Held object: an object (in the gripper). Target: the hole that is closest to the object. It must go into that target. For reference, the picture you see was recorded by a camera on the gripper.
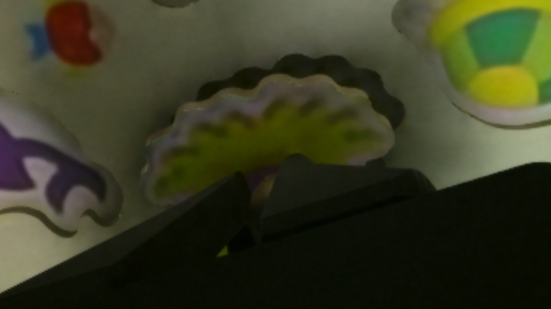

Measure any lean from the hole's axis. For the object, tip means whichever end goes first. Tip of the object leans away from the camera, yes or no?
No
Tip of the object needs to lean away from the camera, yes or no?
Yes
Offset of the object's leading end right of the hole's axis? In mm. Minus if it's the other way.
-4.0
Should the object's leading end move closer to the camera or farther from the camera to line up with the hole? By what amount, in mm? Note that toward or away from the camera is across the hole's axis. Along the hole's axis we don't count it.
closer, 0.6 mm
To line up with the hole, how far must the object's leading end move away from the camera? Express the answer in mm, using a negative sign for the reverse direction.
-0.6
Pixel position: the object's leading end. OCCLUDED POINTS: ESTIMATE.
(271, 177)
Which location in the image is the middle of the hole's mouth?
(287, 162)
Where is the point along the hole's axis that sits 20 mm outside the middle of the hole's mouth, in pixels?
(289, 199)
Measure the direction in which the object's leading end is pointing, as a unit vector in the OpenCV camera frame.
[-0.06, -0.50, 0.86]
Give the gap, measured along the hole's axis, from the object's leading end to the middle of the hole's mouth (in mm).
7.0 mm
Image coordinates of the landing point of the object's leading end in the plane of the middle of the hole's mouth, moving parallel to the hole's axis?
(271, 165)
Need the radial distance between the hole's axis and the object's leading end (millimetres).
4.1 mm
